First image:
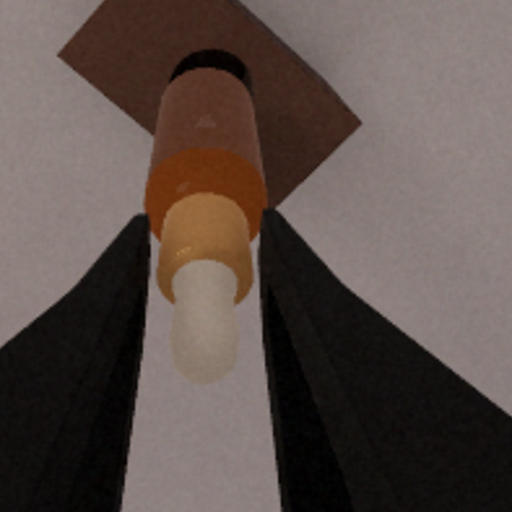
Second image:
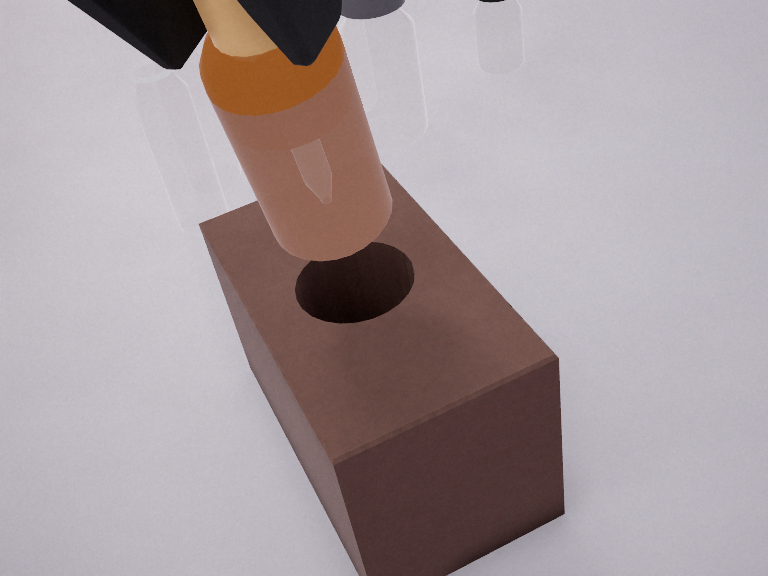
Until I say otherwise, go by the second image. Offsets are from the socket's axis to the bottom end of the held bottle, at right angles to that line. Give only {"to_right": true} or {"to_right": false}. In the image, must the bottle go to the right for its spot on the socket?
{"to_right": true}

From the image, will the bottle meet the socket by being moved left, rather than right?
No

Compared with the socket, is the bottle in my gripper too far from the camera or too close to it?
It's too far from the camera.

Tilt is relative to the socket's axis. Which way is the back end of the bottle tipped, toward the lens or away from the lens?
Toward the lens

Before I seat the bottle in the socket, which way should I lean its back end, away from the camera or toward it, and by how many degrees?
Away from the camera, by 8 degrees.

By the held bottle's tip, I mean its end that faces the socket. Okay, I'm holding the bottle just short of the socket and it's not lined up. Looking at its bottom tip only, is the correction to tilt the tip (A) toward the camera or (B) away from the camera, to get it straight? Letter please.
A

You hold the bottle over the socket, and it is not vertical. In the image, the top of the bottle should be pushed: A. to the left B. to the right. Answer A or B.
B

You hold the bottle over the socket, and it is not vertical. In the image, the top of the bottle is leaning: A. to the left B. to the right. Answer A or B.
A
